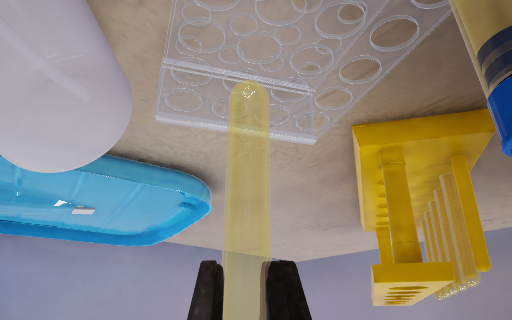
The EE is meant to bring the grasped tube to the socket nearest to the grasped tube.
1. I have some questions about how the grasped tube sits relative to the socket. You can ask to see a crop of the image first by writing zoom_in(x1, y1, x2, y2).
zoom_in(110, 0, 360, 250)
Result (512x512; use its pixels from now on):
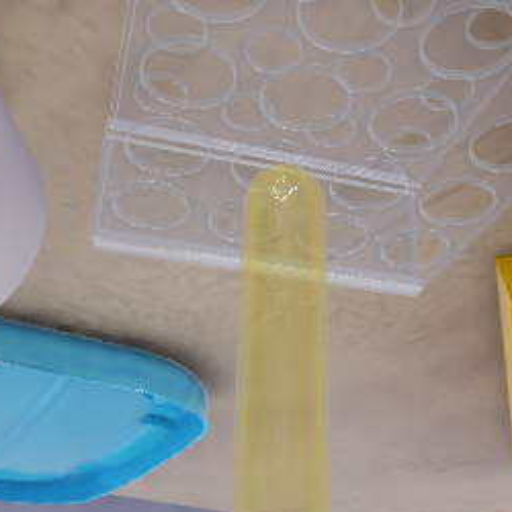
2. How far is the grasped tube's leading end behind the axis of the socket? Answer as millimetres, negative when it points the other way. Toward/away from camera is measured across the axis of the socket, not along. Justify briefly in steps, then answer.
Leading end at [285, 171], socket at [305, 102]
Gap along the axis ≈ 14.1 mm
Pushed straight in, it lands at [286, 93]
Its miss has a component of 9.4 px toward the viewer
Scale that way ≈ 4.39 px/mm
Offset = 9.4 / 4.39 = 2.1 mm
Answer: -2.1
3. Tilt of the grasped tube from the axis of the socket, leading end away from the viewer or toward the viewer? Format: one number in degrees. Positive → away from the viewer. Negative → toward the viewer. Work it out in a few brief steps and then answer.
If it were straight, the grasped tube would be seen about 55° from end-on
It's seen about 54° from end-on
Its back end leans 55 - 54 = 1° toward the viewer, so its leading end points away from the viewer
Answer: 1
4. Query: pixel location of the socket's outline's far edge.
[304, 130]
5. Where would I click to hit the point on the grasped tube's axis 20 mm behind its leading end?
[283, 295]
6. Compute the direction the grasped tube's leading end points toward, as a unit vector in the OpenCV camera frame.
[0.01, -0.91, 0.42]
